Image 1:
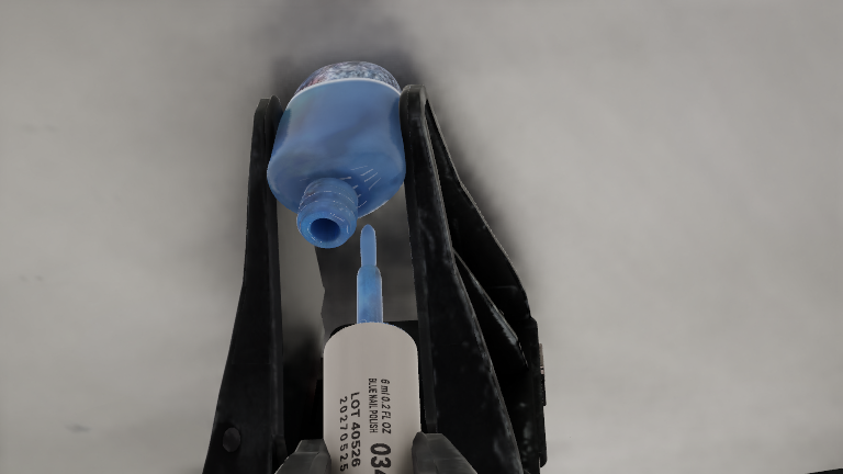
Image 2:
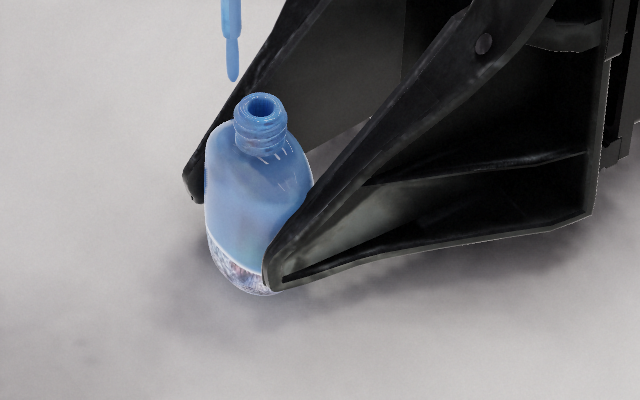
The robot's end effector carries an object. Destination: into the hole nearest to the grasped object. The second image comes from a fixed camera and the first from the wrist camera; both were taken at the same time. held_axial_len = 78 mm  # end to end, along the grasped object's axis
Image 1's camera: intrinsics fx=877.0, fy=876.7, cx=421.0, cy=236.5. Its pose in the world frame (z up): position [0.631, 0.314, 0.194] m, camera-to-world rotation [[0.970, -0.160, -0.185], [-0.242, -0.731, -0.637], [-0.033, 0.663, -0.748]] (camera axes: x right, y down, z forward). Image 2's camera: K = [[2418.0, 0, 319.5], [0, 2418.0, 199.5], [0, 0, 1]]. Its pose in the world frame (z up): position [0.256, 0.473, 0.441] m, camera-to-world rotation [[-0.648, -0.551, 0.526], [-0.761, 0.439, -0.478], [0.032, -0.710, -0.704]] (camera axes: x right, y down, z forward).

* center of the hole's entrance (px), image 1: (325, 230)
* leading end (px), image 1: (367, 226)
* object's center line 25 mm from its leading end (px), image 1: (369, 315)
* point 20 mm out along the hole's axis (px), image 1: (313, 297)
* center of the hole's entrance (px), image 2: (260, 107)
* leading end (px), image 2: (233, 80)
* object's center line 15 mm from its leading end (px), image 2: (231, 28)
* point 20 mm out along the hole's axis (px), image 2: (262, 43)
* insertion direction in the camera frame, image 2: [-0.03, 0.71, 0.70]
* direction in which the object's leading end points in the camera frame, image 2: [0.00, 0.77, 0.64]
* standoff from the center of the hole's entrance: 1.9 mm
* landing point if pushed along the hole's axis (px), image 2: (233, 86)
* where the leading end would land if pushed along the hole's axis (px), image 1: (368, 221)
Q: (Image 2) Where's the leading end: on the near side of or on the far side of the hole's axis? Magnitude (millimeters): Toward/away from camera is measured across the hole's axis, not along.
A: 7.2 mm to the far side
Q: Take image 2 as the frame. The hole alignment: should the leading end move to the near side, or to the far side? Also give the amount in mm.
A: 7.2 mm to the near side
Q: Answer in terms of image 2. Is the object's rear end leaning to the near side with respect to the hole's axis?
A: no
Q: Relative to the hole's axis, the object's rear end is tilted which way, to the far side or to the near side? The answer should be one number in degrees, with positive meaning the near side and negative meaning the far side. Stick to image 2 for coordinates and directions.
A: -4.9
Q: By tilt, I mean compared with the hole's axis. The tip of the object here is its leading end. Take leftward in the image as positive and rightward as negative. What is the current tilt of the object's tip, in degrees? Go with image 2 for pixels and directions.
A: -1.9°
